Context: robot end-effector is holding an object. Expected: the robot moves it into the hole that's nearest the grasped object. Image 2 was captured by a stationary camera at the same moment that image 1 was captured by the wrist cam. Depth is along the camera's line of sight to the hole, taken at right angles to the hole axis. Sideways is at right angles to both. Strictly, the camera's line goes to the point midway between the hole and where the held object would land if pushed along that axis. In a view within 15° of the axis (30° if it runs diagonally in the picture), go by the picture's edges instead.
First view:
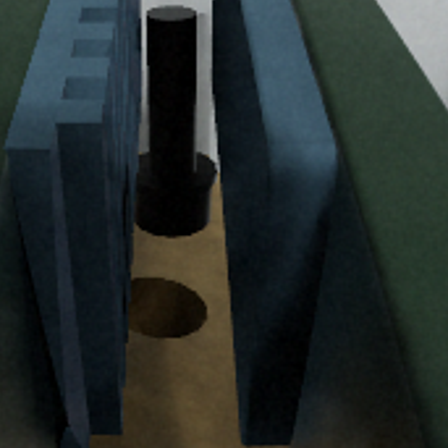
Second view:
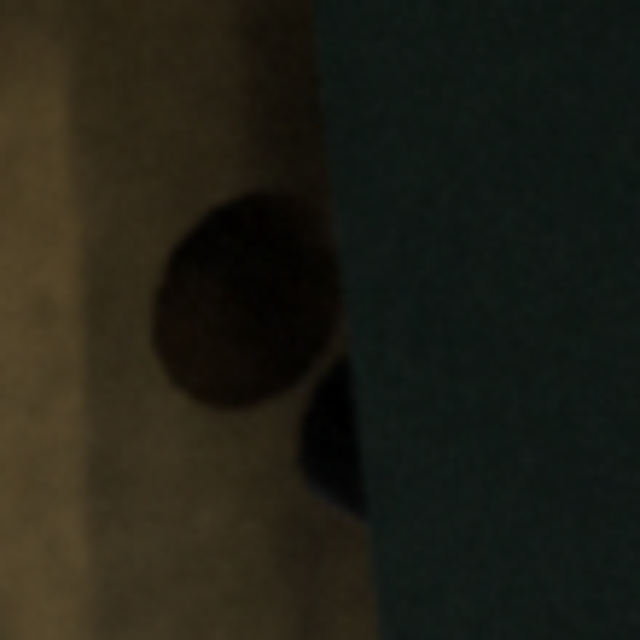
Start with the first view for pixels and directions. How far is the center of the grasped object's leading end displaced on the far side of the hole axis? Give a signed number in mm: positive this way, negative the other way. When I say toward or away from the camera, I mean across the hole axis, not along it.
2.5
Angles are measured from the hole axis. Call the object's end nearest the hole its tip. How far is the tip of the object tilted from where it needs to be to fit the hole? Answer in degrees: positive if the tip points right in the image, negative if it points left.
+9°
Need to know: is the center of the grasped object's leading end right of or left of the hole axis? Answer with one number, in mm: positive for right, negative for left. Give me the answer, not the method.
-0.3
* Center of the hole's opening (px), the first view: (158, 306)
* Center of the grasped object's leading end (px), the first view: (172, 217)
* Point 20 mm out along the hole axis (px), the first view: (187, 149)
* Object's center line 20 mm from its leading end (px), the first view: (171, 42)
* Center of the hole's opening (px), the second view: (251, 300)
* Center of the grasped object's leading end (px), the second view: (364, 425)
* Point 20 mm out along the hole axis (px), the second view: (477, 447)
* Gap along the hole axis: 10.4 mm
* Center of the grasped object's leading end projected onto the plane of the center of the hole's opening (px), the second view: (250, 349)
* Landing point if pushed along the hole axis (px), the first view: (158, 292)
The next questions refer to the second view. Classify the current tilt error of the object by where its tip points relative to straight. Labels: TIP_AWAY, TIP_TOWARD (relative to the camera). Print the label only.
TIP_TOWARD
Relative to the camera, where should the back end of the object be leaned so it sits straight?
Toward the camera
